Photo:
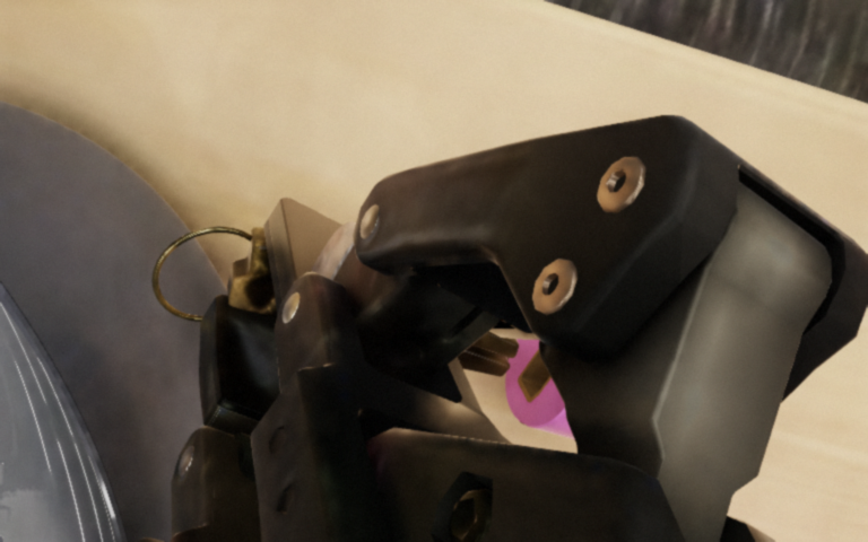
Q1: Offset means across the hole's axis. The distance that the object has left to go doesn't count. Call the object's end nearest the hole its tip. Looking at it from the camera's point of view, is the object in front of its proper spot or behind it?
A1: behind
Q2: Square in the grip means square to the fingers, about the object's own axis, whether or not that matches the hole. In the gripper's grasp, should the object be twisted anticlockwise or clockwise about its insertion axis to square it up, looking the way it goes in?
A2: Anticlockwise
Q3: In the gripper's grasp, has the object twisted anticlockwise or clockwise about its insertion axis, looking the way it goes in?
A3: Clockwise
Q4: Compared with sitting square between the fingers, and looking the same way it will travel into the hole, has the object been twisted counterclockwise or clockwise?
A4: clockwise
